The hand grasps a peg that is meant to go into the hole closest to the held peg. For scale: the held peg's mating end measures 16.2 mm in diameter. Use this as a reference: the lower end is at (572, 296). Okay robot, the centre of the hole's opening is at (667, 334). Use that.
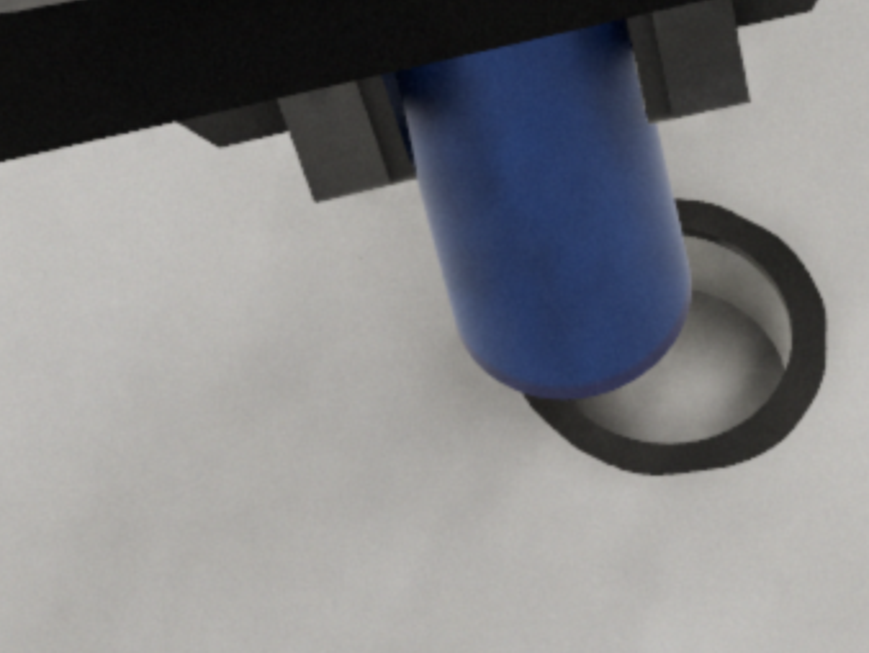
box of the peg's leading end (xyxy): [453, 192, 692, 402]
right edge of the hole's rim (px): (792, 338)
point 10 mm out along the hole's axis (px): (669, 261)
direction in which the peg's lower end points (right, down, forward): [0.10, 0.52, 0.85]
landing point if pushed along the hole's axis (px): (570, 410)
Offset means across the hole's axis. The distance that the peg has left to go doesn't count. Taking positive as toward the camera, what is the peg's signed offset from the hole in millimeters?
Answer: +6.2 mm
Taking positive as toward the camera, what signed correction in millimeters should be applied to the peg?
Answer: -6.2 mm
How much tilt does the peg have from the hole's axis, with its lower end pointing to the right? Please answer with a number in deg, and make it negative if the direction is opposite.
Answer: +7.4
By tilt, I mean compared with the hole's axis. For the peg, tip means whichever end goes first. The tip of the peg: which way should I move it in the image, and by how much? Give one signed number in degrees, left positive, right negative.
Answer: 7.4°
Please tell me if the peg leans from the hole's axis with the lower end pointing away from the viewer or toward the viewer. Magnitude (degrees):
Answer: away, 1.1 deg
